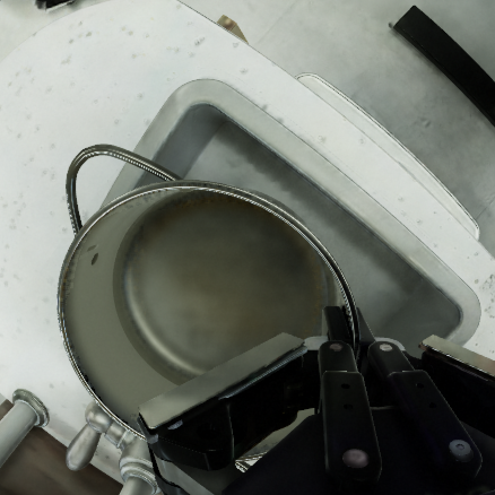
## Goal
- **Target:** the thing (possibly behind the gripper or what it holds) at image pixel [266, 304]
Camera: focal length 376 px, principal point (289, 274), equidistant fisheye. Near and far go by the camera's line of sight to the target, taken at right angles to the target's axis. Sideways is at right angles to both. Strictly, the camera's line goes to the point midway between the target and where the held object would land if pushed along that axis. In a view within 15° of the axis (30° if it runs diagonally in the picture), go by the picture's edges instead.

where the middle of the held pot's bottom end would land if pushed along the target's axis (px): (235, 272)
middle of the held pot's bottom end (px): (224, 292)
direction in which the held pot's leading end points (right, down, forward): [0.04, -0.31, 0.95]
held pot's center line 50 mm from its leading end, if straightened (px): (201, 337)
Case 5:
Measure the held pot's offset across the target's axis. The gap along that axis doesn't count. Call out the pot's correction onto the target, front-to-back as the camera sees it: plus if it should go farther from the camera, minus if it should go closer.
+13 mm
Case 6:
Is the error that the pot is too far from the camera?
No
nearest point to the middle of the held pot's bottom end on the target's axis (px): (260, 329)
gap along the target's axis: 34 mm
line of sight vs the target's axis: 25°
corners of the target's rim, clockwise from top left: (196, 93), (468, 316), (319, 452), (79, 287)
